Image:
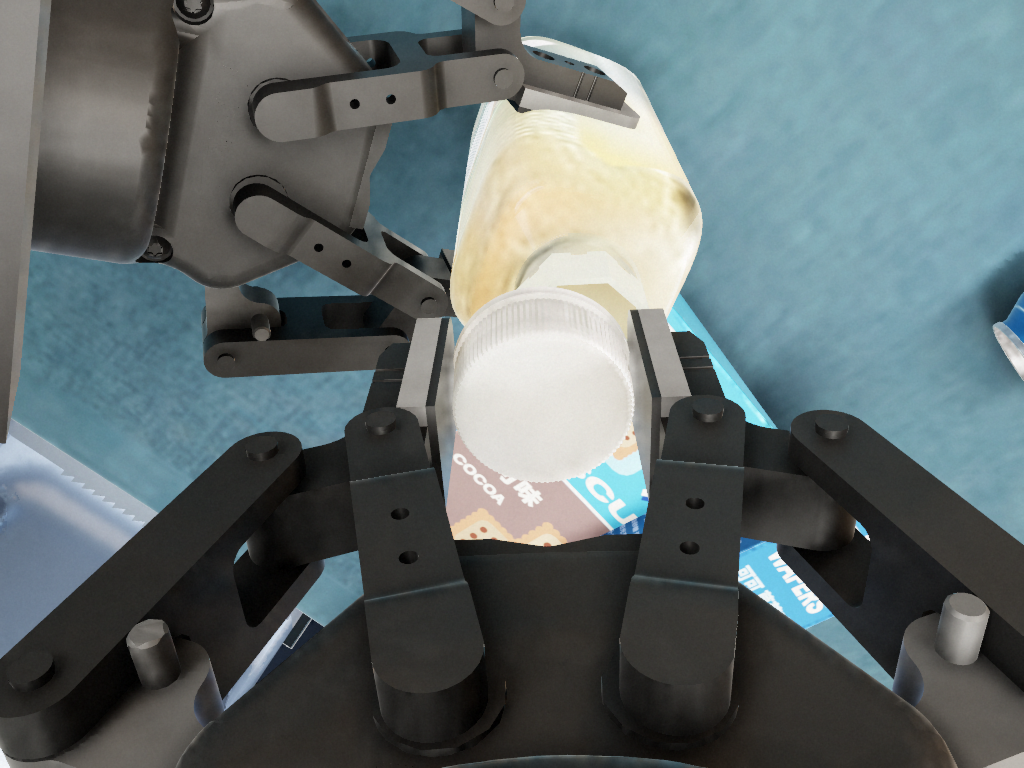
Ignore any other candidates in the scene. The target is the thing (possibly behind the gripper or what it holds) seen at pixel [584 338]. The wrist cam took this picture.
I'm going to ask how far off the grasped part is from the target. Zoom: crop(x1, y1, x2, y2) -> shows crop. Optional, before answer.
crop(380, 150, 720, 490)
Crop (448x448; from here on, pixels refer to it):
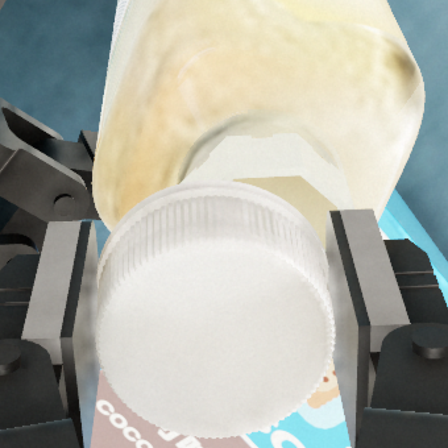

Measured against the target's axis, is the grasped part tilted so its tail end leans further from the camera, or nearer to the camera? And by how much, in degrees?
Further, 1°

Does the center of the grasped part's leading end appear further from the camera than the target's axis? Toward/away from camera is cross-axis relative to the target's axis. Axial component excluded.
No

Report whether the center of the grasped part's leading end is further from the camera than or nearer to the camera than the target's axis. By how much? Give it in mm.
Nearer, 2.2 mm
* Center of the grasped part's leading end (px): (212, 284)
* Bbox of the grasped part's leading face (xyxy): [96, 179, 327, 379]
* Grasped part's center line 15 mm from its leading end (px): (215, 335)
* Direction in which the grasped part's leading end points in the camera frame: [0.00, -0.52, 0.85]
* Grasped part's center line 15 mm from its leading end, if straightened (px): (215, 334)
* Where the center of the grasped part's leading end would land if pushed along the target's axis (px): (209, 242)
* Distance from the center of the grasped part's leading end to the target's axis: 10.1 mm
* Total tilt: 1°
